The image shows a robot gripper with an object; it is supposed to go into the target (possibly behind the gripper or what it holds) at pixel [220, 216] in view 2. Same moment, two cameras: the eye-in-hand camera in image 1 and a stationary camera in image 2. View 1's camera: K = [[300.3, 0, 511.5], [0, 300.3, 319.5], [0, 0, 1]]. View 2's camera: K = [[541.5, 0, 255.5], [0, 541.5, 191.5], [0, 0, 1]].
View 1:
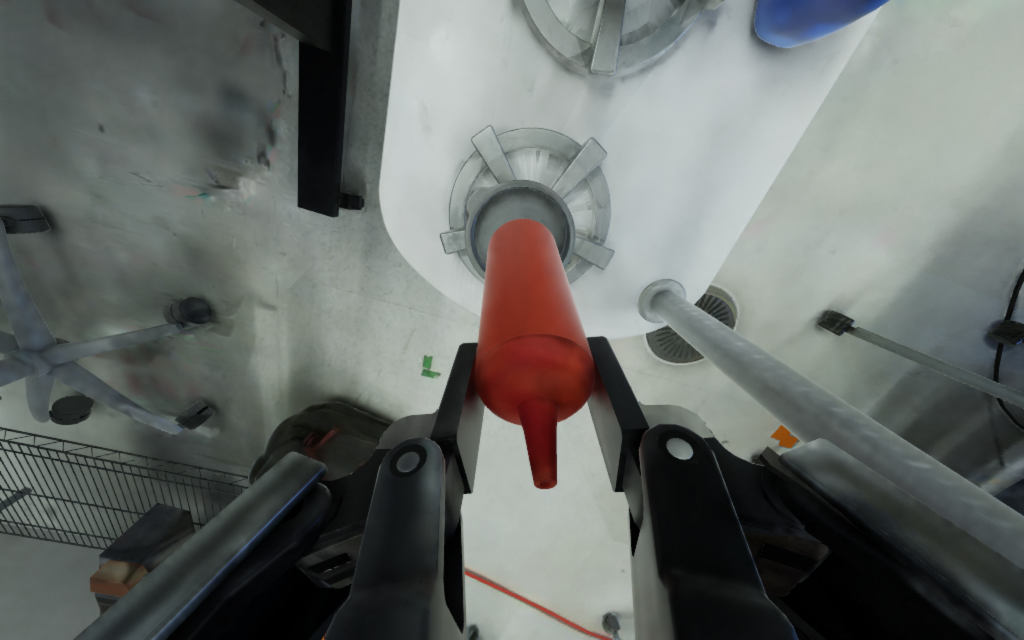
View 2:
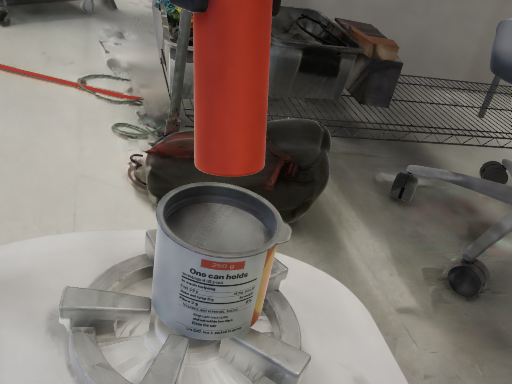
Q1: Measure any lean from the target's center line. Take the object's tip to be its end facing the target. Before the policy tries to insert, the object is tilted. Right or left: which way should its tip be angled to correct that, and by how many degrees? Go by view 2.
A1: Left, 9 degrees

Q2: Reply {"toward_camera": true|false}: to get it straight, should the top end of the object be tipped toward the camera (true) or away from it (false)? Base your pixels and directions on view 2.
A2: {"toward_camera": true}

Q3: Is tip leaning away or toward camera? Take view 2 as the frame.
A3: toward
